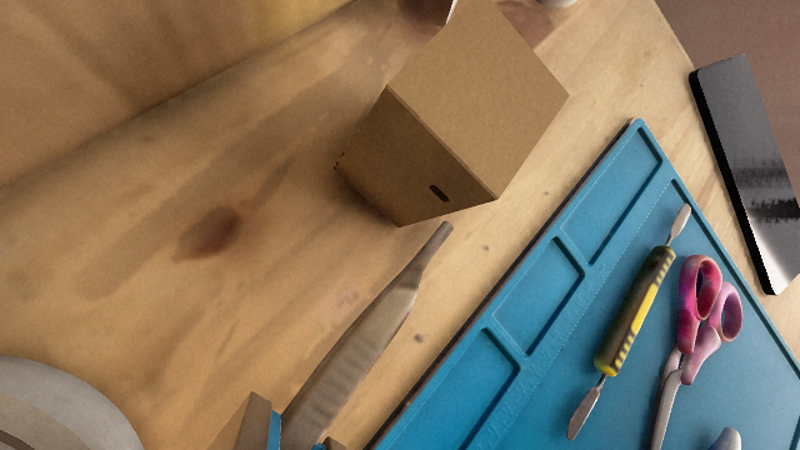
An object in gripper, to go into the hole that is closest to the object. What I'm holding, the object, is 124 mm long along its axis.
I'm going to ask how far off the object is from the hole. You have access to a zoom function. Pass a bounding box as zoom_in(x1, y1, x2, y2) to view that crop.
zoom_in(350, 160, 530, 340)
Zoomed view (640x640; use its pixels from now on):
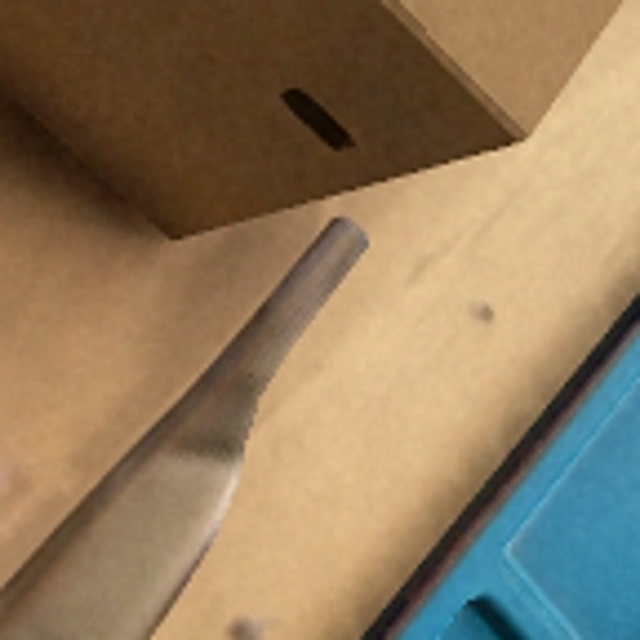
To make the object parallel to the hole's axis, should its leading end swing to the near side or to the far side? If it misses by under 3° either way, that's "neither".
far side
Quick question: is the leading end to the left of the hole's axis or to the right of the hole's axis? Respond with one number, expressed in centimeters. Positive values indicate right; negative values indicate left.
0.71
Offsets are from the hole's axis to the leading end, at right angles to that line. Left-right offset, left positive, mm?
-7.1 mm
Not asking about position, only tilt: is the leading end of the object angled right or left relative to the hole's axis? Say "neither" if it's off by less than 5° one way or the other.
neither
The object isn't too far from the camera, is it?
Yes, it is.
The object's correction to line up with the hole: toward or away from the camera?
Toward
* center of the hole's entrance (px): [317, 119]
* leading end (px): [355, 224]
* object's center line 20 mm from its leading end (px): [198, 434]
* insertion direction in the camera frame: [0.59, -0.74, 0.32]
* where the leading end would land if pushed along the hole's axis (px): [381, 188]
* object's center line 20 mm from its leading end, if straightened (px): [203, 432]
